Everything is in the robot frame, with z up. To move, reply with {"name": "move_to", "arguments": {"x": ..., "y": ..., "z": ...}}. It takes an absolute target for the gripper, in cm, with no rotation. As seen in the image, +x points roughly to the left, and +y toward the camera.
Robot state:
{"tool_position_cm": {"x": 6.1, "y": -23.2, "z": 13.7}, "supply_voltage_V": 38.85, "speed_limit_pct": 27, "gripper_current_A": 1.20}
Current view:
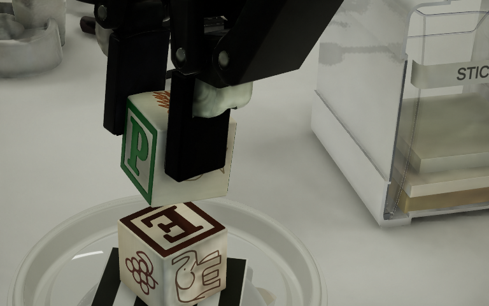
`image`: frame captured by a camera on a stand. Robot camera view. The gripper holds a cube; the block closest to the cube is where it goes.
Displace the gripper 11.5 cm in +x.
{"name": "move_to", "arguments": {"x": 17.6, "y": -23.2, "z": 13.7}}

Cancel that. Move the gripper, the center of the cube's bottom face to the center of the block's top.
{"name": "move_to", "arguments": {"x": 6.1, "y": -23.2, "z": 11.9}}
